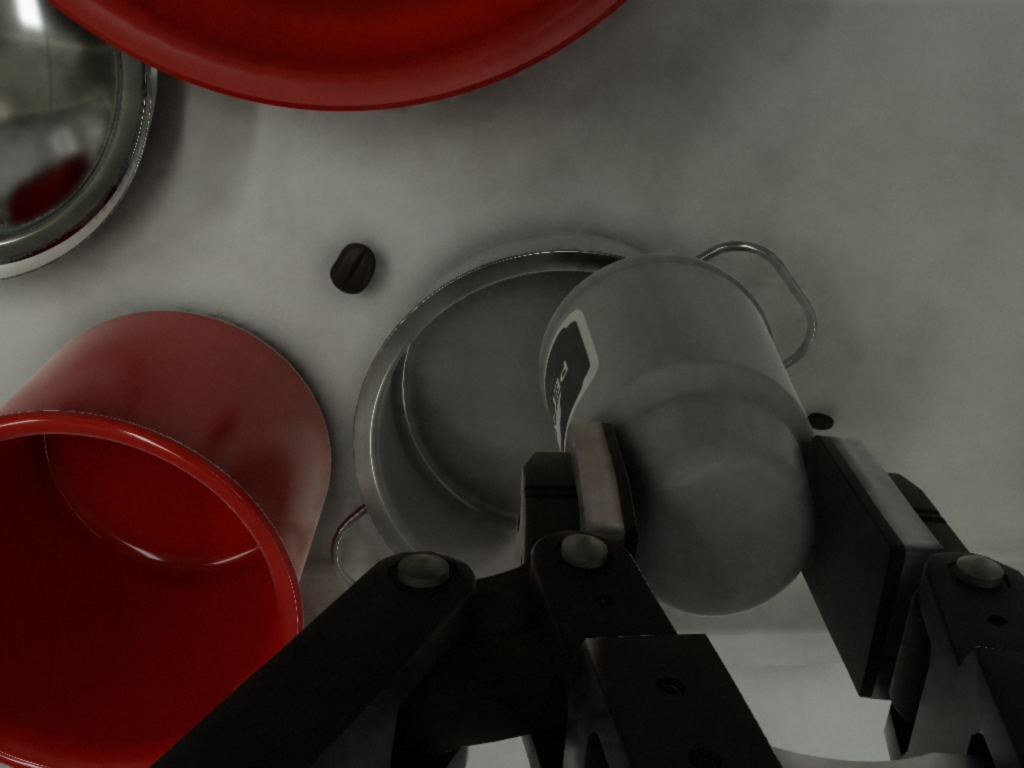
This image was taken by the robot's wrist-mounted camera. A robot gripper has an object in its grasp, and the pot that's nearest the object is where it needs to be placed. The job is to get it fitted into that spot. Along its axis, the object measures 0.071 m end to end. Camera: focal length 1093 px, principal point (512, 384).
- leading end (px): (655, 365)
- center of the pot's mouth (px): (561, 452)
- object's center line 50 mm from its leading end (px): (697, 477)
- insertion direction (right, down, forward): [-0.01, -0.39, 0.92]
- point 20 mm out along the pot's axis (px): (566, 493)
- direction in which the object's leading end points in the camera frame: [-0.01, -0.37, 0.93]
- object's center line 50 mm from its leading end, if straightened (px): (696, 481)
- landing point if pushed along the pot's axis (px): (639, 319)
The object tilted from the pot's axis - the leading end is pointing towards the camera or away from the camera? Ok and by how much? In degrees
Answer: away, 1°
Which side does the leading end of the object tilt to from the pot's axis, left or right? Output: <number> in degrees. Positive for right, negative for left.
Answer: 0
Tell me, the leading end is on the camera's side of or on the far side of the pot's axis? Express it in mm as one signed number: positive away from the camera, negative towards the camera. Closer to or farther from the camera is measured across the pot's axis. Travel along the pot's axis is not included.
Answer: -28.6
